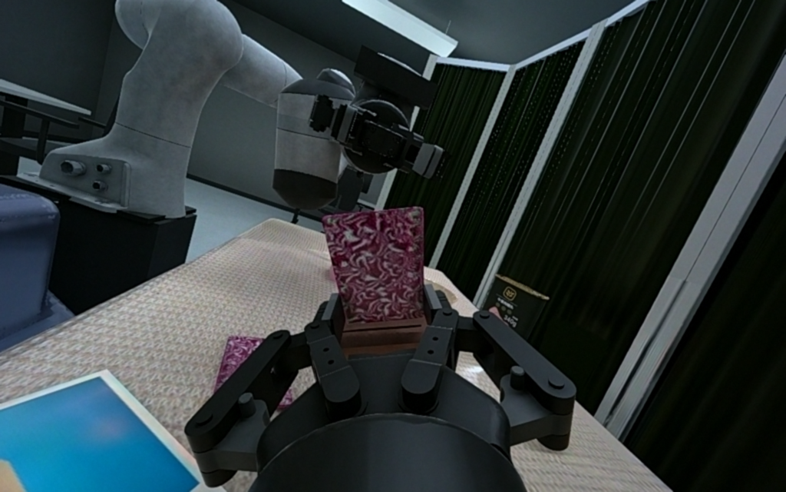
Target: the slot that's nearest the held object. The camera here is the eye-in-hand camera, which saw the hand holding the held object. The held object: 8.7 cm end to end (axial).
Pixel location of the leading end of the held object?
[385, 320]
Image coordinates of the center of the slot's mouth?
[382, 328]
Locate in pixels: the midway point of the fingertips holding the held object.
[383, 302]
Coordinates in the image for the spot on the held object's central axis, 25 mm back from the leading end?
[382, 295]
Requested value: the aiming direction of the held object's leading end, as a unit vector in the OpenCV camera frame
[0.07, 0.84, 0.53]
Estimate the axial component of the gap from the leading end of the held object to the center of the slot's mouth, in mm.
6
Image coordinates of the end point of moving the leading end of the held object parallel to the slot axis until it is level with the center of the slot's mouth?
[385, 326]
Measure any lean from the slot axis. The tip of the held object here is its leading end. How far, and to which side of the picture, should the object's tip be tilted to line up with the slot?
2° to the left
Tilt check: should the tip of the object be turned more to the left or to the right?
left
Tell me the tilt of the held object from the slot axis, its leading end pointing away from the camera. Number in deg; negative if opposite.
-8
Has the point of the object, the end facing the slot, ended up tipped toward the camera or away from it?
Toward the camera
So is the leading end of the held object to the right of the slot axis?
yes
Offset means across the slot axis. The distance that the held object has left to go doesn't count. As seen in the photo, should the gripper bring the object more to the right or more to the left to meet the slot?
It should bring it more to the left.
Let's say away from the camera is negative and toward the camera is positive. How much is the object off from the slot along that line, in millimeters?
-2 mm
